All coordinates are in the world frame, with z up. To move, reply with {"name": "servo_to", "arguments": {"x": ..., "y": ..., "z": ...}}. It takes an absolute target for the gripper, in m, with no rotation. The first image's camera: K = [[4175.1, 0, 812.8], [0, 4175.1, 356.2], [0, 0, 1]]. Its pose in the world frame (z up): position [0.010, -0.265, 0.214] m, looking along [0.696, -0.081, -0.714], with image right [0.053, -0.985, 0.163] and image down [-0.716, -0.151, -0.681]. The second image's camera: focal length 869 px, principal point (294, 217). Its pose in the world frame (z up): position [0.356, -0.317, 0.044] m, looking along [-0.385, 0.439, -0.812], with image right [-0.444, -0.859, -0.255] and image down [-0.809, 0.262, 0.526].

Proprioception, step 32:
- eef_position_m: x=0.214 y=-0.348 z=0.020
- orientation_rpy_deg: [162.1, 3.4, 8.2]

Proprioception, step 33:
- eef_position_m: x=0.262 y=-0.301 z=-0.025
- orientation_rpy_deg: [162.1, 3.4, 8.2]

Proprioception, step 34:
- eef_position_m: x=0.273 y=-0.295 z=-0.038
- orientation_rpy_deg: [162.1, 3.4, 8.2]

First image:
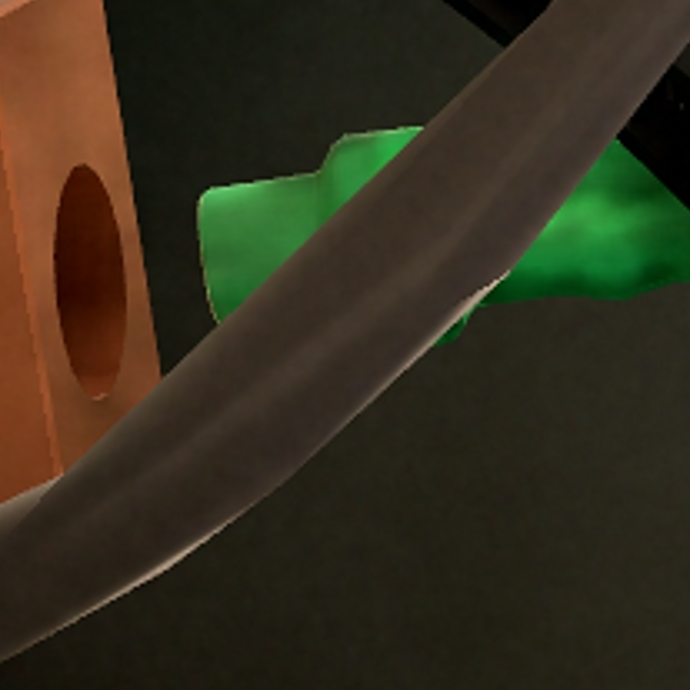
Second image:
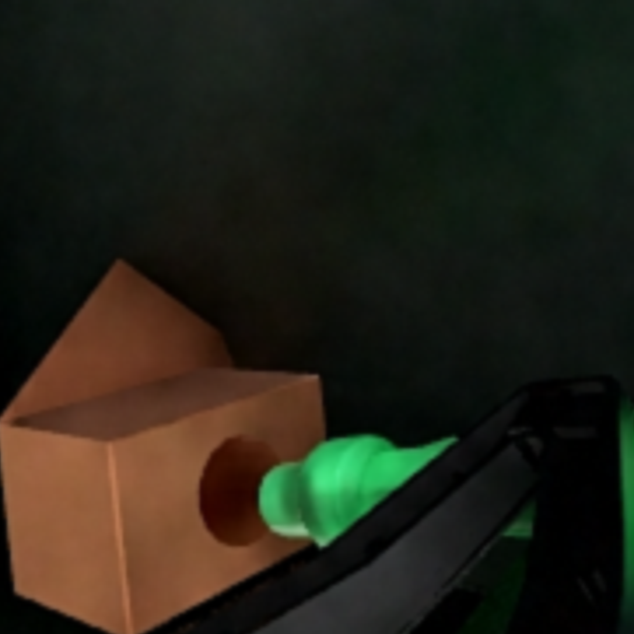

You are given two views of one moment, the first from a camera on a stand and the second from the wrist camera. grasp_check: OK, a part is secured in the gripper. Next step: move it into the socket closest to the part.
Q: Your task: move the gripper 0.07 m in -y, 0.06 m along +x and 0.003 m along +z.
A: {"name": "servo_to", "arguments": {"x": 0.333, "y": -0.365, "z": -0.035}}
